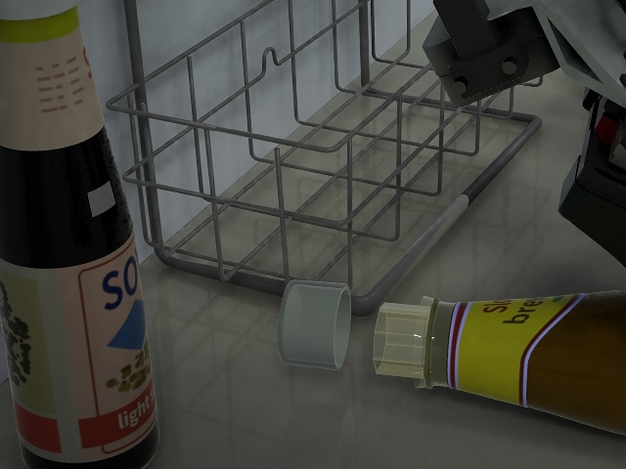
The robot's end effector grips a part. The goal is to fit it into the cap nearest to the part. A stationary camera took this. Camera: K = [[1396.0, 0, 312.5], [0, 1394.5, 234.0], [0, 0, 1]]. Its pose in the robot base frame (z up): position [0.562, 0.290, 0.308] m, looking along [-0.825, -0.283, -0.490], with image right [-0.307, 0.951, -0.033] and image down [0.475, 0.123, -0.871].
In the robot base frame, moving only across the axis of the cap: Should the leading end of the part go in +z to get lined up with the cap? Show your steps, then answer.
Move down in the image ≈ -2.6 mm, along [0.56, 0.05, -0.83]
Move away from the camera ≈ -1.3 mm, along [-0.83, -0.07, -0.56]
z: -2.6 × -0.83 + -1.3 × -0.56 = 2.9 mm
So: Yes
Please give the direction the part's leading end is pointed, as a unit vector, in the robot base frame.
[0.07, -1.00, -0.01]
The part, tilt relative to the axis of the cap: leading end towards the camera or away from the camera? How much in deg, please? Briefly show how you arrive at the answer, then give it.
If it were straight, the part would be seen about 81° from end-on
It's seen about 80° from end-on
Its tail end leans 81 - 80 = 1° towards the camera, so its leading end points away from the camera
So: Away, 1°
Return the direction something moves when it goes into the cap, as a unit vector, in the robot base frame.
[0.08, -1.00, 0.00]
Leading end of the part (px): [380, 337]
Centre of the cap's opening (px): [342, 327]
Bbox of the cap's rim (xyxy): [334, 289, 350, 364]
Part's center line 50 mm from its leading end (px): [517, 351]
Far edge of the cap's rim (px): [349, 327]
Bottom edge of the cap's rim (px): [338, 365]
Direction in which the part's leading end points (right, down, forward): [-0.97, -0.08, 0.23]
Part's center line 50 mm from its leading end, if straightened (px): [517, 351]
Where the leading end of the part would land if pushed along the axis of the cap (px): [342, 334]
